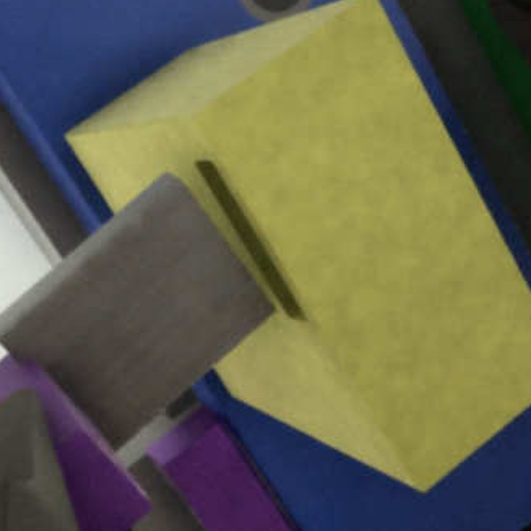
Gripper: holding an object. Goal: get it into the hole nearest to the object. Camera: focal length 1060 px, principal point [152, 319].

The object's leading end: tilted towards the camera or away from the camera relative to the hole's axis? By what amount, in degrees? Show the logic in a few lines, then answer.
If it were straight, the object would be seen about 74° from end-on
It's seen about 81° from end-on
Its rear end leans 81 - 74 = 7° away from the camera, so its leading end points towards the camera
=> 7° towards
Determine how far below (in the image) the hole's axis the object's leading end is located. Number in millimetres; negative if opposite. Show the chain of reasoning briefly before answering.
Leading end at [224, 241], hole at [251, 242]
Gap along the axis ≈ 3.4 mm
Pushed straight in, it lands at [242, 228]
Its miss has a component of 16.9 px up in the image
Scale that way ≈ 6.77 px/mm
Offset = 16.9 / 6.77 = 2.5 mm
=> -2.5
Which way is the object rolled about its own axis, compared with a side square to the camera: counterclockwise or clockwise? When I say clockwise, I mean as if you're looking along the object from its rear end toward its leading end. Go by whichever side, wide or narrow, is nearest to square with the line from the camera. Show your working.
Across its leading end, its midline runs from [173, 172] to [270, 305]
Square to the camera, that would run from [163, 172] to [284, 311]
So it's rolled about 28° clockwise
=> Clockwise
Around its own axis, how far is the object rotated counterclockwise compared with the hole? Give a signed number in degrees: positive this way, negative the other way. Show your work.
Across its leading end, its midline runs from [173, 172] to [270, 305]
Matched to the hole, that would run from [167, 170] to [277, 309]
So it's rolled about 11° clockwise
=> -11
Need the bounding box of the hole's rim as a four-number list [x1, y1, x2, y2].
[193, 160, 310, 323]
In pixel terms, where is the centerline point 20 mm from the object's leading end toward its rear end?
[121, 331]
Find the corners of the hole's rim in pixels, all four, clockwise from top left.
[193, 160], [211, 160], [310, 323], [288, 317]
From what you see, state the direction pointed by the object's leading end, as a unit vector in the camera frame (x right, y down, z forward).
[0.75, -0.66, 0.06]
